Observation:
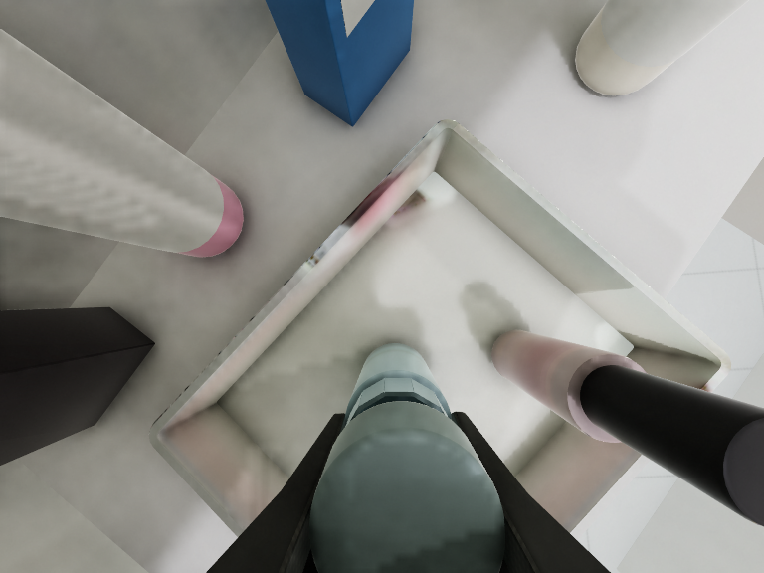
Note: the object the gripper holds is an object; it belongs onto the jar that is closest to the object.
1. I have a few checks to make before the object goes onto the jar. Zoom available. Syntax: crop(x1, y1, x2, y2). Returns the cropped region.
crop(230, 283, 520, 573)
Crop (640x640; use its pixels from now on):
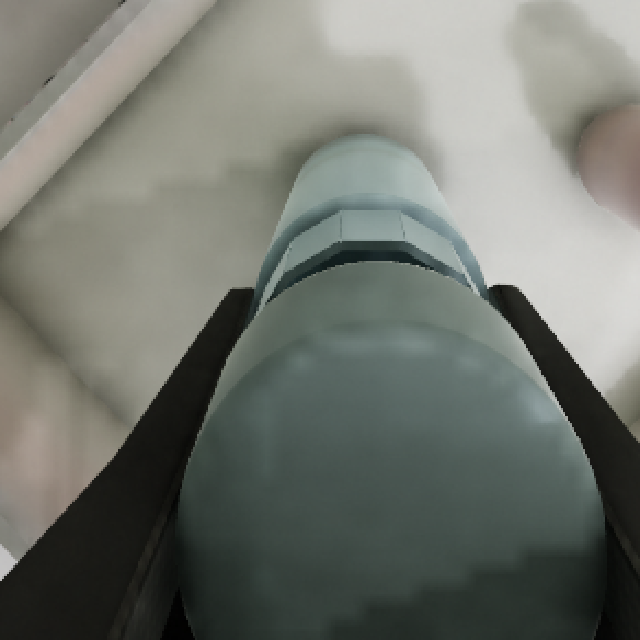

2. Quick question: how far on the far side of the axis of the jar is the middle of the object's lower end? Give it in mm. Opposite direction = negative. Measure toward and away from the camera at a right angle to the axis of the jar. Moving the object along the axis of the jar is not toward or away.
2

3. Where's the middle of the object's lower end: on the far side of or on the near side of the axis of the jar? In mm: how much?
2 mm to the far side

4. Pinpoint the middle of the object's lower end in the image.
[379, 427]

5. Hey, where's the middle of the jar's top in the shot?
[373, 368]

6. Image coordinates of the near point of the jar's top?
[365, 237]

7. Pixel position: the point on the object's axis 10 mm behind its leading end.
[385, 499]

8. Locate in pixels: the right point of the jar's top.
[503, 363]

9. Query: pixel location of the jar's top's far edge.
[382, 502]

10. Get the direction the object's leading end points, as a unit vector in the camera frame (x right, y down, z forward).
[0.03, 0.05, 1.00]

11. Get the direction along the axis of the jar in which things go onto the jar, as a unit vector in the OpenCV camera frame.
[0.03, 0.05, 1.00]

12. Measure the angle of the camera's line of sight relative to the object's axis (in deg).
36

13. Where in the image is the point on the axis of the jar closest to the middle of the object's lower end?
[376, 408]

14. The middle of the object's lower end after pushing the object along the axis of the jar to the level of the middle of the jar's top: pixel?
[377, 385]
